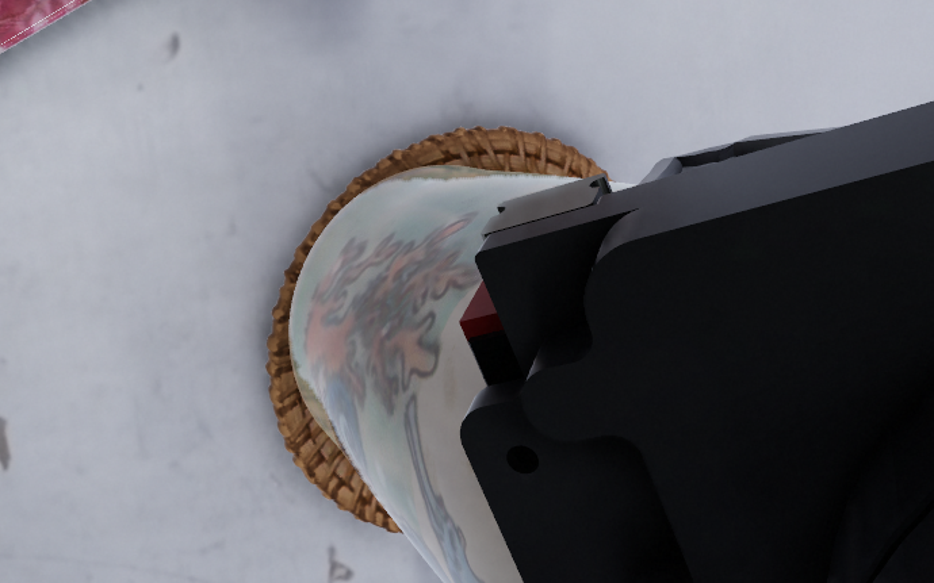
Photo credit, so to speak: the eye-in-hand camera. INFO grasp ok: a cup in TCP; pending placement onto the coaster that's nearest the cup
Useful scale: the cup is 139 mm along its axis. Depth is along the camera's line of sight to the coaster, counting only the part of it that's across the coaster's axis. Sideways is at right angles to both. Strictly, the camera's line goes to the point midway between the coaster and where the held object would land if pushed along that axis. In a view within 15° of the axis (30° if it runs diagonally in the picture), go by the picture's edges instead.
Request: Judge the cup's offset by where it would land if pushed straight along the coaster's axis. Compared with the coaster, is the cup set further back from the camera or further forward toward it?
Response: Further forward
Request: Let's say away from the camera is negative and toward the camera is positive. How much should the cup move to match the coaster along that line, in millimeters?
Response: -17.4 mm
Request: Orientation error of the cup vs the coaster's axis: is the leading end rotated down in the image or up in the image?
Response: Down
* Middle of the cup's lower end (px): (435, 318)
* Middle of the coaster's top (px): (481, 347)
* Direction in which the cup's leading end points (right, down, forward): [-0.39, -0.10, 0.91]
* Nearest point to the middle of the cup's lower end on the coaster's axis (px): (486, 351)
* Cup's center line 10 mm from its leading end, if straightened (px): (451, 331)
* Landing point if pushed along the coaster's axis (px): (430, 314)
